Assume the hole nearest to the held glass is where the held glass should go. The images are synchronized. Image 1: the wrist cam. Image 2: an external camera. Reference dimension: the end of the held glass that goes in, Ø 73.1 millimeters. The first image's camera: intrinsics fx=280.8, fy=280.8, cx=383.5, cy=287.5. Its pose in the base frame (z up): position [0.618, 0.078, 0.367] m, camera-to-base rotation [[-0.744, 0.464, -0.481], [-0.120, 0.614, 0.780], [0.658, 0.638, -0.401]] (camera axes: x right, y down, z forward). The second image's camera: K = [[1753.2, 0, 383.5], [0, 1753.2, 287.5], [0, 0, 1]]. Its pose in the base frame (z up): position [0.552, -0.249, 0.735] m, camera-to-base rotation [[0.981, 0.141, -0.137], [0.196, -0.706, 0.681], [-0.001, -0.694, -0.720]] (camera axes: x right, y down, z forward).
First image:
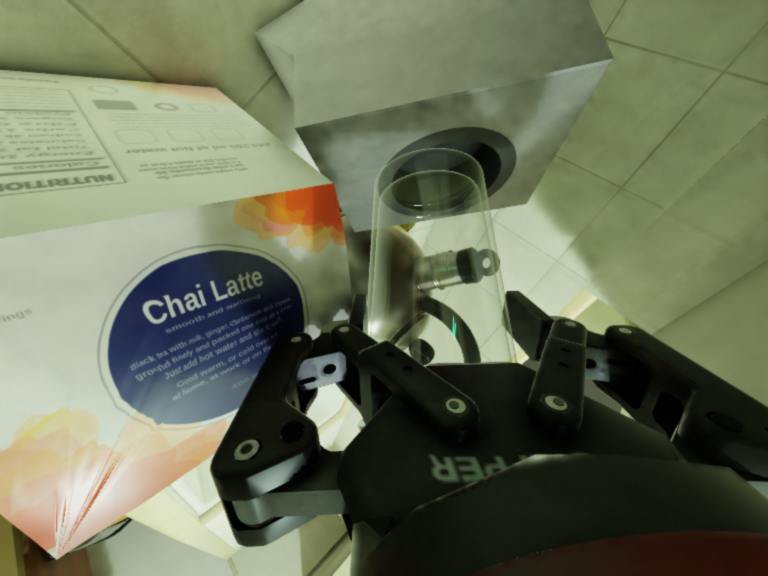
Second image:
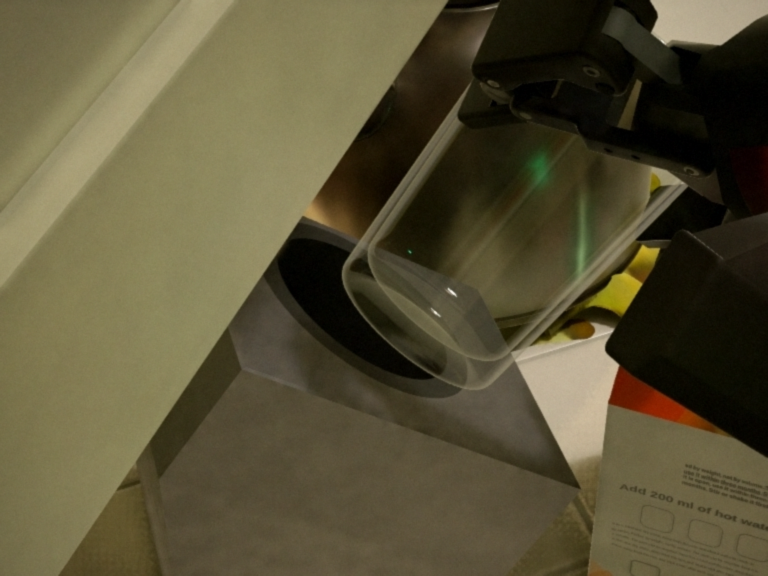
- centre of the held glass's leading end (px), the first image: [427, 180]
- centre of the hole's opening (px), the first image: [444, 182]
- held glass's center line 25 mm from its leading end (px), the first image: [429, 216]
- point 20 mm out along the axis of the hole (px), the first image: [448, 207]
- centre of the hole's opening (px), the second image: [363, 307]
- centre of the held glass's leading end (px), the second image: [412, 330]
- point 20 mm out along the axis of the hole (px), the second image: [394, 267]
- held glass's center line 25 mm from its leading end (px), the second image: [454, 278]
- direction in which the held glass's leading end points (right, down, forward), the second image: [-0.61, 0.74, 0.28]
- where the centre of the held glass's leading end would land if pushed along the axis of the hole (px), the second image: [401, 343]
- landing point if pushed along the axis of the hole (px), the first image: [425, 171]
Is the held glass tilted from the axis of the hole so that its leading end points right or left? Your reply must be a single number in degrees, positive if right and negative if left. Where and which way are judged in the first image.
+5
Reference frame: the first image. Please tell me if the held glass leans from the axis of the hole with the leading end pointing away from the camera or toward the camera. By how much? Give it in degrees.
4° toward
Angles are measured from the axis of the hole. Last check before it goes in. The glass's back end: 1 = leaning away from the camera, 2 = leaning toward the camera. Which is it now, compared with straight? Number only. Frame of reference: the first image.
1
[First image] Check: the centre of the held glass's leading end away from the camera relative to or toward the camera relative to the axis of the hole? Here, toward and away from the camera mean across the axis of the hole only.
toward
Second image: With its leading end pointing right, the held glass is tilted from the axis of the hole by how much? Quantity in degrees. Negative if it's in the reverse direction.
-1
